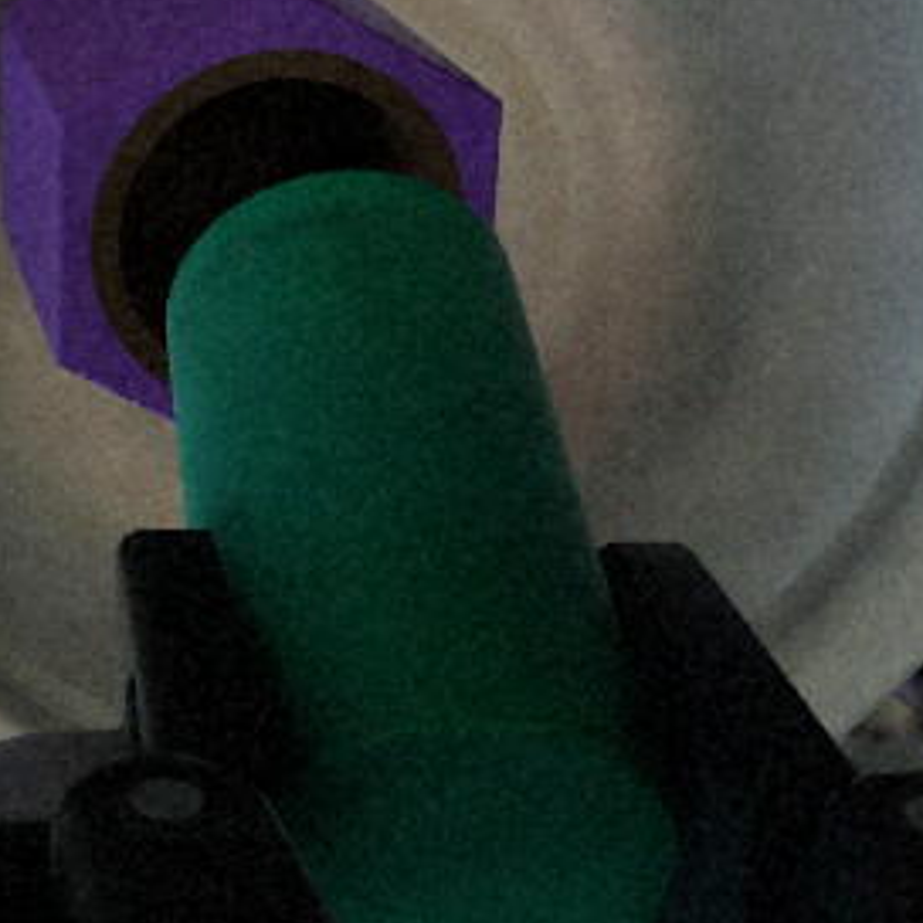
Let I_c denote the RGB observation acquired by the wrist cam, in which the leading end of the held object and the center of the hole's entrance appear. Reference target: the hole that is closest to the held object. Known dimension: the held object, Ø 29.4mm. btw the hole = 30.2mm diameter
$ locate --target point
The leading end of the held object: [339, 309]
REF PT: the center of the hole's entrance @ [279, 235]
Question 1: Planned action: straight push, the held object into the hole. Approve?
Not yet. Swing the held object's back end 6 degrees right and 18 degrees up in the image, pivoting on its leading end. Then guide it straight in.
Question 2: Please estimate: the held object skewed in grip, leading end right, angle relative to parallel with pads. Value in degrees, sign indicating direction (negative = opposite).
0
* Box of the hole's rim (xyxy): [119, 77, 436, 386]
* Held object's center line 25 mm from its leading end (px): [380, 513]
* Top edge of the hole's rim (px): [286, 77]
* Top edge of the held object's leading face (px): [355, 166]
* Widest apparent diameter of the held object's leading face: 350 px
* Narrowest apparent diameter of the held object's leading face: 268 px
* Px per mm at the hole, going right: 10.6
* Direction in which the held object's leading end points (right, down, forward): [0.00, -0.60, 0.80]
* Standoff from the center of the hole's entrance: 20.1 mm
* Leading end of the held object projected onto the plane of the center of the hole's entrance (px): [283, 235]
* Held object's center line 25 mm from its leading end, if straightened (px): [425, 423]
